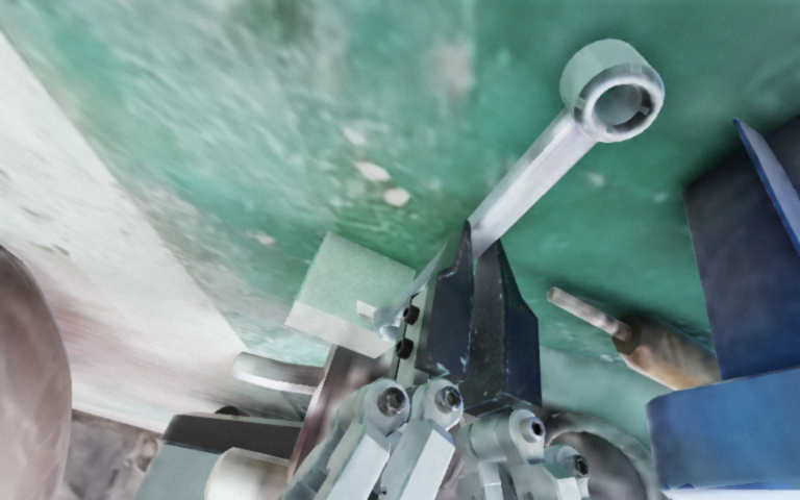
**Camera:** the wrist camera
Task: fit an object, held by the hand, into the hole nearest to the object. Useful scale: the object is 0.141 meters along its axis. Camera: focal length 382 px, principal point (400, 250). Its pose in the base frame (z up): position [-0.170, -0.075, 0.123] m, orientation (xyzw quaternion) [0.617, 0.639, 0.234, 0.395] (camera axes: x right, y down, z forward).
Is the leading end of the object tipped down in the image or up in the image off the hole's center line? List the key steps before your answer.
Leading end at (384, 335)
50 mm back along its center line: (440, 277)
If it were straight, that would be at (434, 296)
The difference has a component of 21.7 px up in the image
At about 2.41 px/mm, that's 21.7 / 2.41 = 9.0 mm
Its tail end leans asin(9.0 / 50) = 10° that way, so its leading end points down in the image
So: down
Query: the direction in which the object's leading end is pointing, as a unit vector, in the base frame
[0.85, -0.50, 0.19]
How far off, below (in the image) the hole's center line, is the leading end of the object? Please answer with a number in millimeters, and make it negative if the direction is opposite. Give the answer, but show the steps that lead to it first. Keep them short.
Leading end at (384, 335), hole at (373, 315)
Gap along the axis ≈ 13.5 mm
Pushed straight in, it lands at (374, 343)
Its miss has a component of 28.1 px down in the image
Scale that way ≈ 1.9 px/mm
Offset = 28.1 / 1.9 = 14.8 mm
So: 14.8
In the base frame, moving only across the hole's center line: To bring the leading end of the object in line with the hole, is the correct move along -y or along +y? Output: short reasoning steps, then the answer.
Move right ≈ -0.9 mm, along [0.47, 0.85, -0.24]
Move down in the image ≈ -14.8 mm, along [0.11, 0.21, 0.97]
y: -0.9 × 0.85 + -14.8 × 0.21 = -3.9 mm
So: -y
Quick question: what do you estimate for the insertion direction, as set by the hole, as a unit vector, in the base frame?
[0.88, -0.48, 0.00]
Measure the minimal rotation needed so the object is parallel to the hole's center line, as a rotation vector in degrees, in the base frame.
[5, 10, 2]
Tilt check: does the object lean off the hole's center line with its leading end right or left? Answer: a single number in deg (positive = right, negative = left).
-4
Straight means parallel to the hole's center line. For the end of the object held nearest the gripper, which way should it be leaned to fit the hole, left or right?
left
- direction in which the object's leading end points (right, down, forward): [-0.46, 0.60, 0.65]
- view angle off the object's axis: 38°
